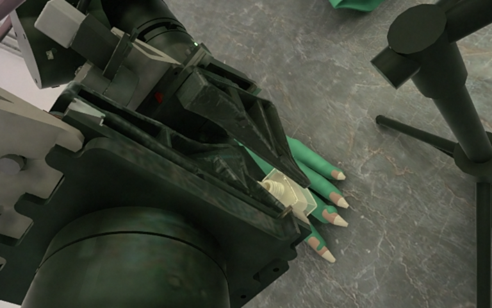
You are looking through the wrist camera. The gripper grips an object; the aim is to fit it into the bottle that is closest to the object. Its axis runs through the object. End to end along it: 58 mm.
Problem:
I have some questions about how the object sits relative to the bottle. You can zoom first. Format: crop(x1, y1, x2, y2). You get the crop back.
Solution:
crop(230, 140, 330, 240)
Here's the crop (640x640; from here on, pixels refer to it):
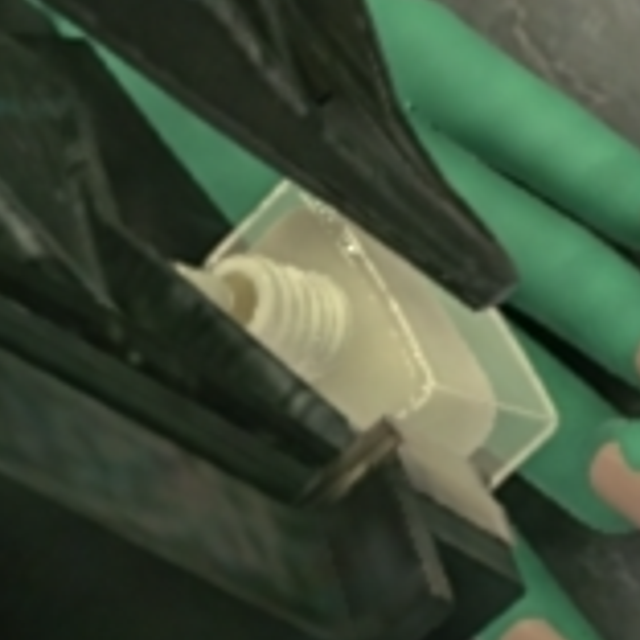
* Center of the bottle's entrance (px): [233, 301]
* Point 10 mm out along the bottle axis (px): [177, 281]
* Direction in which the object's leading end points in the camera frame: [0.67, 0.30, 0.68]
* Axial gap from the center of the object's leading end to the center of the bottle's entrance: 1.3 mm
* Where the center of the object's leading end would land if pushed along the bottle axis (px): [234, 303]
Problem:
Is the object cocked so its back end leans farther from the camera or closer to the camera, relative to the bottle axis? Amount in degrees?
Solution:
Can't tell exactly from this view: somewhere between 13° closer and 24° farther. I'd look again from closer, or from another side.
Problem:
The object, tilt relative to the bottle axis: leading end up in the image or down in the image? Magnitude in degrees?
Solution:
Can't tell exactly from this view: probably between 20° up and 17° down. A closer look or another angle would help.
